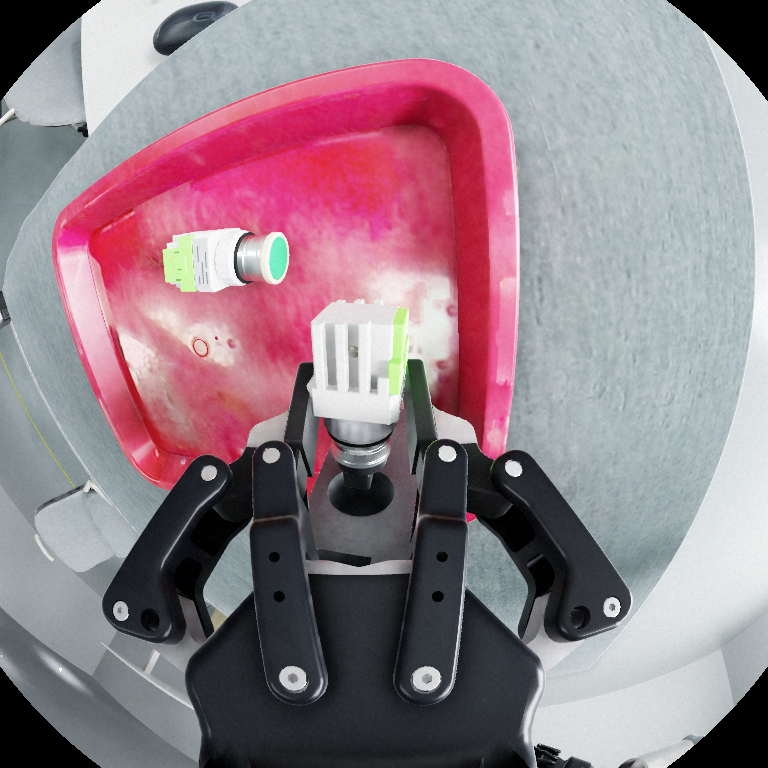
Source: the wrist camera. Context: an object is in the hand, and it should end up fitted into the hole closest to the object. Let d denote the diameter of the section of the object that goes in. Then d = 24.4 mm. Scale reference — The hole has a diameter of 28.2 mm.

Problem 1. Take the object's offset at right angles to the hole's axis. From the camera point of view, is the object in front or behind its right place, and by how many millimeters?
Behind, 8.9 mm
